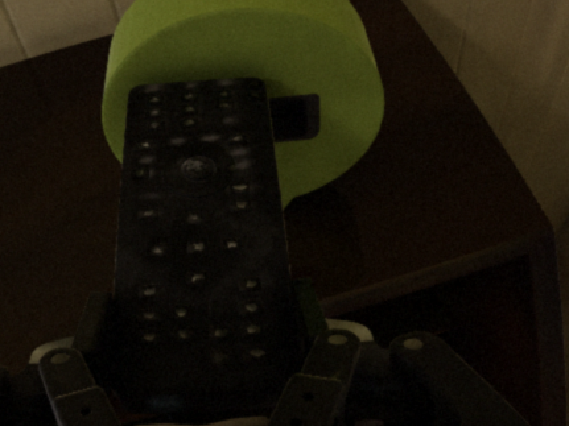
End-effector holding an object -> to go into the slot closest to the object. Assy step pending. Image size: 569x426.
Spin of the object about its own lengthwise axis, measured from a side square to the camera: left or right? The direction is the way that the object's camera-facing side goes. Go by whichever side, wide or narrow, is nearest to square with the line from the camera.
left
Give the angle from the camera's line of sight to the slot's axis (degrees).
47°
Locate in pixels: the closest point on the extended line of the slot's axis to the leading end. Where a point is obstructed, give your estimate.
[244, 130]
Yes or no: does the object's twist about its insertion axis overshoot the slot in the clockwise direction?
Yes
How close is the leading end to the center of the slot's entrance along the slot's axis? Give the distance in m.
0.0041 m
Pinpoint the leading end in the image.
[198, 98]
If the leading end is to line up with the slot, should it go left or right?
right
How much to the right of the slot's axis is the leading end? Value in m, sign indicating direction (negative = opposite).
-0.0200
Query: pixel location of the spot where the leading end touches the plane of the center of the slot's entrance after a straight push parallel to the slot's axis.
[198, 91]
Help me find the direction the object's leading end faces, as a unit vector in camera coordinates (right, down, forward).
[-0.05, -0.80, 0.60]
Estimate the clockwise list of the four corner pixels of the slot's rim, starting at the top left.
[176, 112], [307, 98], [308, 136], [185, 149]
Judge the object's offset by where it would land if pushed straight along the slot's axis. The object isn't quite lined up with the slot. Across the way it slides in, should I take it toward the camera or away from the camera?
away
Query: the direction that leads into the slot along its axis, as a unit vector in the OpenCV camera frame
[-0.05, -0.81, 0.58]
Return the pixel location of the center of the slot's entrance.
[244, 124]
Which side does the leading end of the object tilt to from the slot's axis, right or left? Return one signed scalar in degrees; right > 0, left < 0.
0
